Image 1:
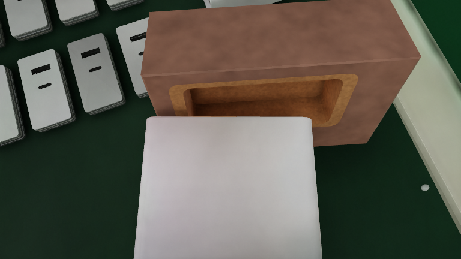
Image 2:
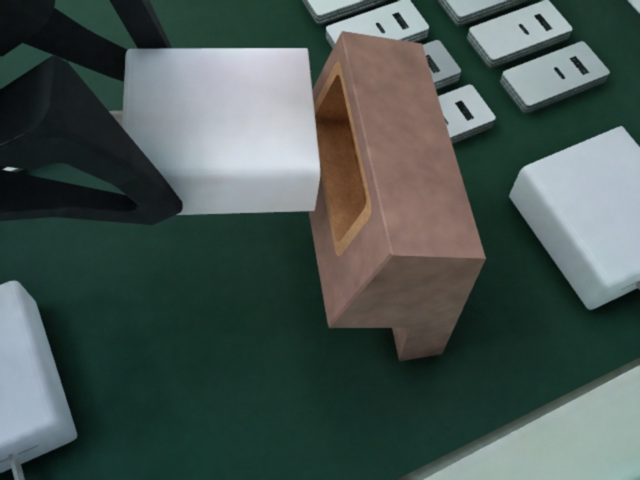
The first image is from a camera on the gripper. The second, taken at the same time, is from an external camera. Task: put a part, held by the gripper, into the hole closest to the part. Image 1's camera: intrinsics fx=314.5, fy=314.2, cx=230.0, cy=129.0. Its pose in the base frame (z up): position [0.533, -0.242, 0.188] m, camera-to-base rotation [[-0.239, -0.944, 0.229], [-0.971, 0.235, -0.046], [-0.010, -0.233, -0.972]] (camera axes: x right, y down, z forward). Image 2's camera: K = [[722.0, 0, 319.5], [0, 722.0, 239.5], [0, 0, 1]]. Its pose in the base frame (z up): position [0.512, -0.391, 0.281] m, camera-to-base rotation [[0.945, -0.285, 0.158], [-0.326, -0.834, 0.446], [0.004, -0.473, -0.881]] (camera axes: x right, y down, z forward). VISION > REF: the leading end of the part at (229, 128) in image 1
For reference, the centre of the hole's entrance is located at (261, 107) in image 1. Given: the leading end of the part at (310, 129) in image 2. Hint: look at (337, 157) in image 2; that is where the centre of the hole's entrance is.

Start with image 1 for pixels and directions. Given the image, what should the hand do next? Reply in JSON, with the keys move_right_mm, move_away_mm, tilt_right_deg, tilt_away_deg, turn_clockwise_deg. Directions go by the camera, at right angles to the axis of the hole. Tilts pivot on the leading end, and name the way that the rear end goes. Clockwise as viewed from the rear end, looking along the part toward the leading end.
{"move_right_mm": 12.4, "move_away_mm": -0.6, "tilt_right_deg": 5, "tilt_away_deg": -15, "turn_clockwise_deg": -2}

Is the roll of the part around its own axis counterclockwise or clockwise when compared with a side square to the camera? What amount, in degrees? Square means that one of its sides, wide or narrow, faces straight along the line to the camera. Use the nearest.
1° counterclockwise
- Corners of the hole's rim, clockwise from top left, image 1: (181, 89), (345, 78), (328, 123), (192, 132)
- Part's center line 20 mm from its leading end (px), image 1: (228, 185)
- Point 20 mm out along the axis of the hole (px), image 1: (268, 155)
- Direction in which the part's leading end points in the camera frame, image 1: [0.00, -0.95, 0.31]
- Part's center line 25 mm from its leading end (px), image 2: (238, 130)
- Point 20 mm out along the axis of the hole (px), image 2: (282, 152)
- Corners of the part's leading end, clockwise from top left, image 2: (307, 44), (320, 173), (314, 214), (302, 92)
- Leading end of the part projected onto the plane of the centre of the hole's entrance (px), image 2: (330, 131)
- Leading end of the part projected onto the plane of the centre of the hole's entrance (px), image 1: (228, 112)
